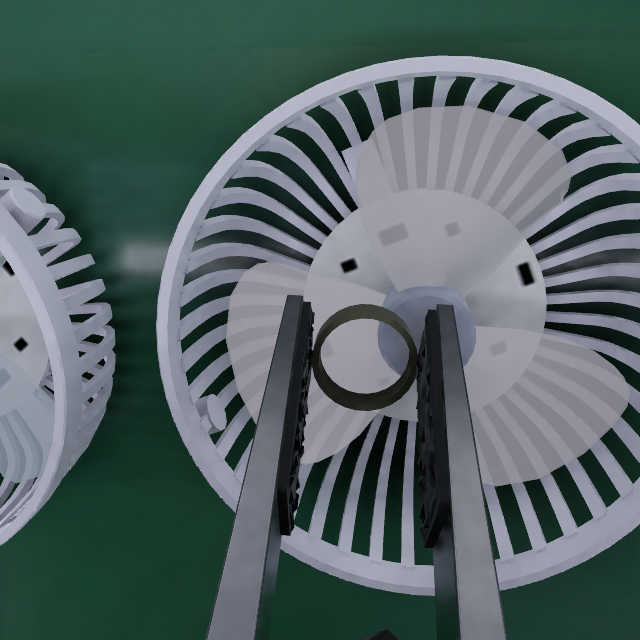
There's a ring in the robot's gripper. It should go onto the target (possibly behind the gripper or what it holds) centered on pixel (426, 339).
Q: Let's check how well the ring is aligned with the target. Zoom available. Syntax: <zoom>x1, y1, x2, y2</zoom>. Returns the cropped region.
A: <zoom>170, 110, 560, 500</zoom>
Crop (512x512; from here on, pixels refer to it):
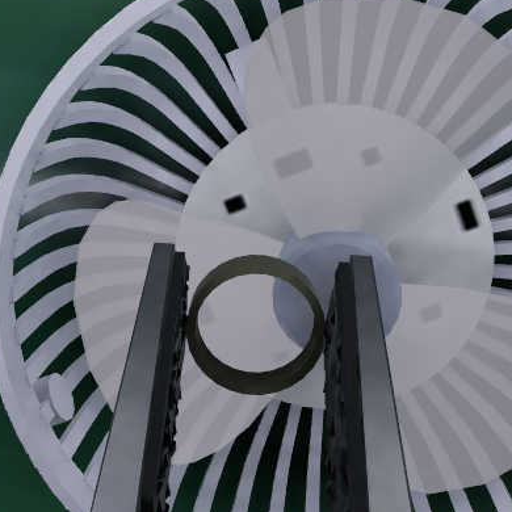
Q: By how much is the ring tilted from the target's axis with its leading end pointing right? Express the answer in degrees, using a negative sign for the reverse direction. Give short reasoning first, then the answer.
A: Leading end at (255, 318)
10 mm back along its center line: (255, 336)
If it were straight, that would be at (252, 335)
The difference has a component of 3.2 px right
At about 4.98 px/mm, that's 3.2 / 4.98 = 0.6 mm
Its rear end leans asin(0.6 / 10) = 3° that way, so its leading end points left
So: -3
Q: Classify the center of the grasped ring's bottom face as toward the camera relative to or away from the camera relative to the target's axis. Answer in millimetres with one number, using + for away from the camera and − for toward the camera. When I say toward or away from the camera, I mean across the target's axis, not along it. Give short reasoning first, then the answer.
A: Leading end at (255, 318), target at (336, 300)
Gap along the axis ≈ 20.6 mm
Pushed straight on, it lands at (260, 290)
Its miss has a component of 7.1 px toward the camera
Scale that way ≈ 4.04 px/mm
Offset = 7.1 / 4.04 = 1.8 mm
So: -1.8
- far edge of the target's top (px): (333, 358)
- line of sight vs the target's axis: 18 degrees
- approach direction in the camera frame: [0.13, -0.28, 0.95]
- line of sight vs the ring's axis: 21 degrees
